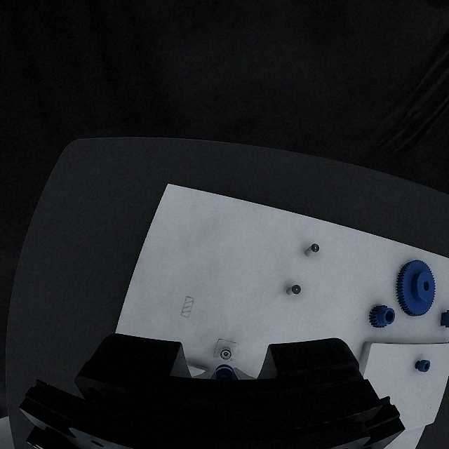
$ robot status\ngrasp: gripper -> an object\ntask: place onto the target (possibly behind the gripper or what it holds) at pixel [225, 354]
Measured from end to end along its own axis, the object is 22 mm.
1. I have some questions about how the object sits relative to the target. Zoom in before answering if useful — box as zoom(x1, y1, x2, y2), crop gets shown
zoom(180, 300, 280, 400)
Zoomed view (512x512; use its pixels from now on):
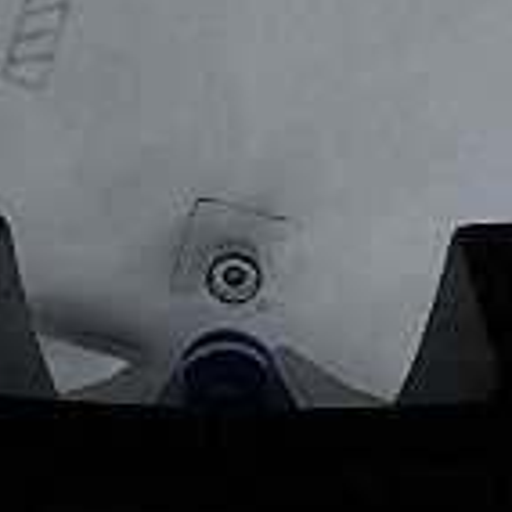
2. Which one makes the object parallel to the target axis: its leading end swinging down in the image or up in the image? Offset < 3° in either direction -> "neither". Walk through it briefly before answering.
Leading end at (226, 373)
20 mm back along its center line: (226, 402)
If it were straight, that would be at (224, 415)
The difference has a component of 12.7 px up in the image
At about 6.87 px/mm, that's 12.7 / 6.87 = 1.8 mm
Its back end leans asin(1.8 / 20) = 5° that way, so its leading end points down in the image
=> up
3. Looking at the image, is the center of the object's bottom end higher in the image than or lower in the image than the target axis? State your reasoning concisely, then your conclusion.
Leading end at (226, 373), target at (234, 279)
Gap along the axis ≈ 9.0 mm
Pushed straight on, it lands at (227, 357)
Its miss has a component of 77.6 px down in the image
Scale that way ≈ 6.03 px/mm
Offset = 77.6 / 6.03 = 12.9 mm
=> lower
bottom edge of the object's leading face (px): (226, 418)
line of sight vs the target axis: 12°
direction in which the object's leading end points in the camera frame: [0.00, 0.45, 0.90]
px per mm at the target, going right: 6.6
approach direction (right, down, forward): [0.02, 0.36, 0.93]
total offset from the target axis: 12.9 mm
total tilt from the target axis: 5°
